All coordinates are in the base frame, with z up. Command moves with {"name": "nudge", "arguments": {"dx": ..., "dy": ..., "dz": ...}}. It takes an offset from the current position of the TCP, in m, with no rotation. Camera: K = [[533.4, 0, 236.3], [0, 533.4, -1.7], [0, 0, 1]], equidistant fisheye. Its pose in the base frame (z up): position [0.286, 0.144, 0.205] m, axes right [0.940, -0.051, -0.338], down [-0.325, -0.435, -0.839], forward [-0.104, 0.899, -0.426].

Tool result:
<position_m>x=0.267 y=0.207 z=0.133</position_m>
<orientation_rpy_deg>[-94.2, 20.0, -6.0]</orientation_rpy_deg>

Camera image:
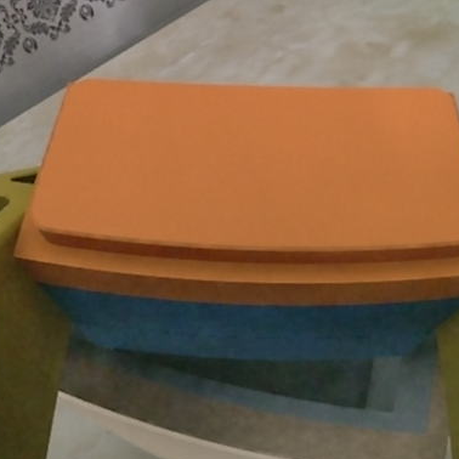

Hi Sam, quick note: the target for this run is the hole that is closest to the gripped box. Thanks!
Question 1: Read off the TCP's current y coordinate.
0.207 m

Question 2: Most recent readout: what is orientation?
[-94.2, 20.0, -6.0]

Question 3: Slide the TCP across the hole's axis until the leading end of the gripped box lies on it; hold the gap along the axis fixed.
{"name": "nudge", "arguments": {"dx": -0.001, "dy": -0.003, "dz": -0.001}}
